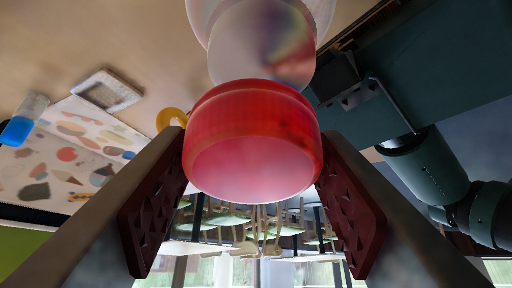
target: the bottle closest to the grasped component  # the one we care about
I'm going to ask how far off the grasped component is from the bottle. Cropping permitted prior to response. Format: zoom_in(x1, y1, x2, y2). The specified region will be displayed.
zoom_in(120, 0, 400, 280)
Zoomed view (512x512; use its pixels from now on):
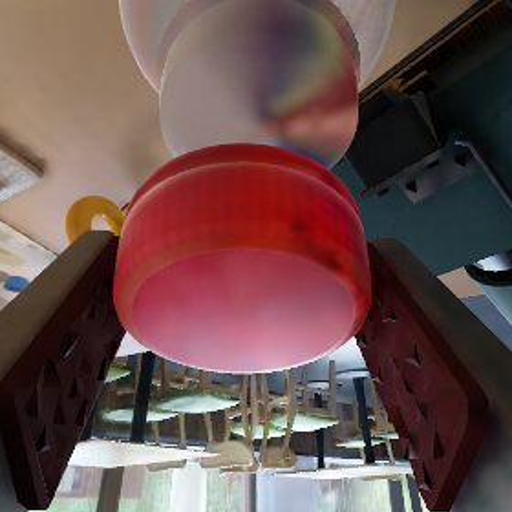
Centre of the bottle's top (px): (258, 131)
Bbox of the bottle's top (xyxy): [158, 33, 358, 195]
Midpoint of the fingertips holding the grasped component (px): (242, 279)
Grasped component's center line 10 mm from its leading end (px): (242, 285)
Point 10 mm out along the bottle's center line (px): (259, 171)
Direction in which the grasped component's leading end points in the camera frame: [0.00, -0.76, 0.65]
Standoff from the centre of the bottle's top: 18 mm
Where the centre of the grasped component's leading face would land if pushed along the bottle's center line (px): (243, 167)

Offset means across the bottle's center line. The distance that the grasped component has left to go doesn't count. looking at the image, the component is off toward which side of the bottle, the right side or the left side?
the left side

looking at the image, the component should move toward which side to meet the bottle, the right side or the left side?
the right side

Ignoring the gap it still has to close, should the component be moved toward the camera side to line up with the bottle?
Yes

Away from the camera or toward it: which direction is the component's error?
Away from the camera.

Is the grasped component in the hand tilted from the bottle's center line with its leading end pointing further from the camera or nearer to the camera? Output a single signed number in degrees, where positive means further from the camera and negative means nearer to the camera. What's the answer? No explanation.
+10

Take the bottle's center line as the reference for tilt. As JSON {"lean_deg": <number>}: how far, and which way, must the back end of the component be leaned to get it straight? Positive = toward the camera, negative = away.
{"lean_deg": -10}
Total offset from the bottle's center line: 10 mm
